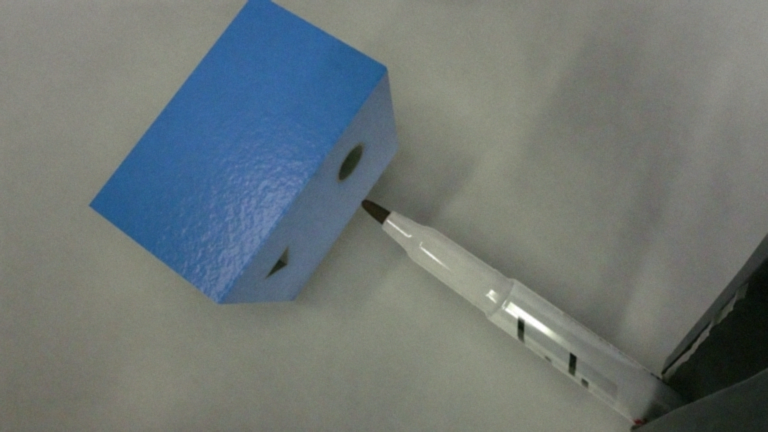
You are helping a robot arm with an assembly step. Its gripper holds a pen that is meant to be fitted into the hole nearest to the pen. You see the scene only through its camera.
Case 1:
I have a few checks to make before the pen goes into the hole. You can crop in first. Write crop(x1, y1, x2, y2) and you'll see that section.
crop(240, 140, 460, 360)
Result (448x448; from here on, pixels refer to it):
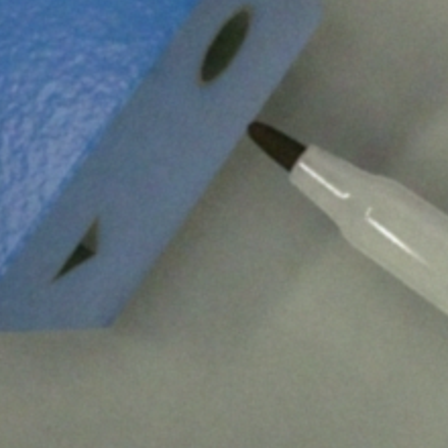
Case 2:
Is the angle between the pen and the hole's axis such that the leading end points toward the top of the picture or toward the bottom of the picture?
up
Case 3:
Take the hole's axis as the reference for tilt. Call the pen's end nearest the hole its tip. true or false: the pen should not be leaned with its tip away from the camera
false
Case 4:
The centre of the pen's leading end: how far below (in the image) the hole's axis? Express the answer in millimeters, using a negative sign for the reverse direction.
5.9
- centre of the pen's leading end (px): (248, 125)
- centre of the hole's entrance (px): (225, 46)
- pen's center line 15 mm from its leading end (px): (362, 204)
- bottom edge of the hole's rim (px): (203, 81)
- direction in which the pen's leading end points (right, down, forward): [-0.81, -0.57, 0.12]
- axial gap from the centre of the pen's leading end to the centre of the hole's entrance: 7.1 mm
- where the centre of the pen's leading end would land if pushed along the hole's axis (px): (196, 91)
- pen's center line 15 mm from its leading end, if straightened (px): (364, 200)
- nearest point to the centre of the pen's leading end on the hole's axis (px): (278, 80)
